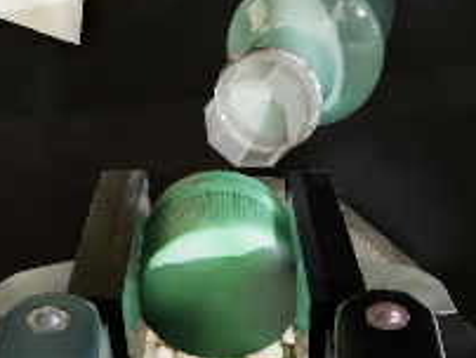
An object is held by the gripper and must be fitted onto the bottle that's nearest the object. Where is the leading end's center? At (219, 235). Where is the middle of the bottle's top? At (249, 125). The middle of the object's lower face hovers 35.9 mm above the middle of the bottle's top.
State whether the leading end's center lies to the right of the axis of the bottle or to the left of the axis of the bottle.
Right
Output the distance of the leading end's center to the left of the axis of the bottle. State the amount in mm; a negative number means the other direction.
-3.8
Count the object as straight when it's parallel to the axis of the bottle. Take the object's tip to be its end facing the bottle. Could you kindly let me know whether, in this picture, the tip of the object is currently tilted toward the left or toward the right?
The tip is tilted toward the left.
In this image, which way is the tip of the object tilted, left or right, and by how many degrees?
Left, 16 degrees
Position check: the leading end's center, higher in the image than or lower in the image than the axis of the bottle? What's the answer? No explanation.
Lower
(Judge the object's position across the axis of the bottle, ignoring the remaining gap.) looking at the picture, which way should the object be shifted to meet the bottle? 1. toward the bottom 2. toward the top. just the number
2
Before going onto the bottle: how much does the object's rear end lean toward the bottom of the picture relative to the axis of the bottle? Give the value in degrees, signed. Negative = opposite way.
2
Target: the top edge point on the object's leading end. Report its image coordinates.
(217, 169)
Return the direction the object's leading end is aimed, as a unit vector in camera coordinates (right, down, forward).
[-0.05, -0.34, 0.94]
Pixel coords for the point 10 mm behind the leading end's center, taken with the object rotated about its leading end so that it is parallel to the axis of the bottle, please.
(201, 265)
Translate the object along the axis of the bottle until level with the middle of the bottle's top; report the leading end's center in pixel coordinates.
(266, 156)
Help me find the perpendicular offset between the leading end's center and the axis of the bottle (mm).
7.7
